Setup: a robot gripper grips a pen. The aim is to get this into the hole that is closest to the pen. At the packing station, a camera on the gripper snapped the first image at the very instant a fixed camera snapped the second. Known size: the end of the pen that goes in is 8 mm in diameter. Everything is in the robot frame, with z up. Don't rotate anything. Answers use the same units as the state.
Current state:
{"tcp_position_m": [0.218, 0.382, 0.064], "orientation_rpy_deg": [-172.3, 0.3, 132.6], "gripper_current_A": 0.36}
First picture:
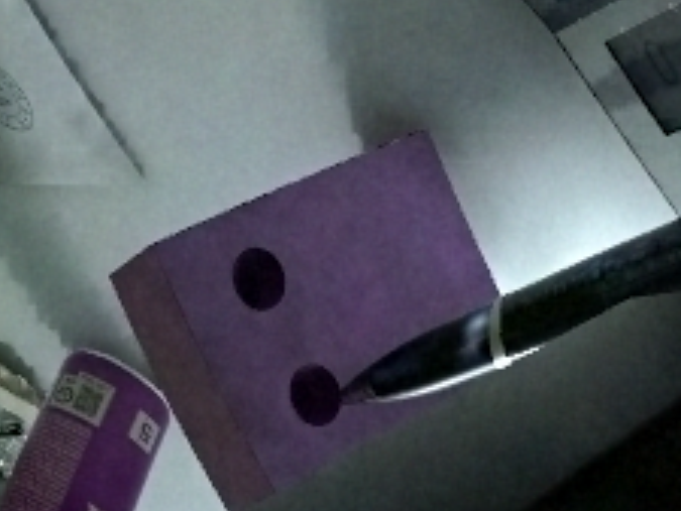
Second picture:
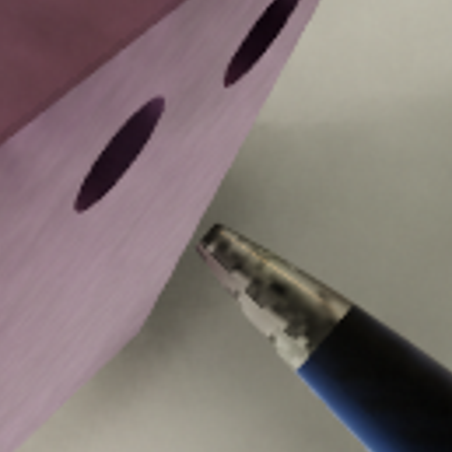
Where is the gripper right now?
[0.218, 0.382, 0.064]
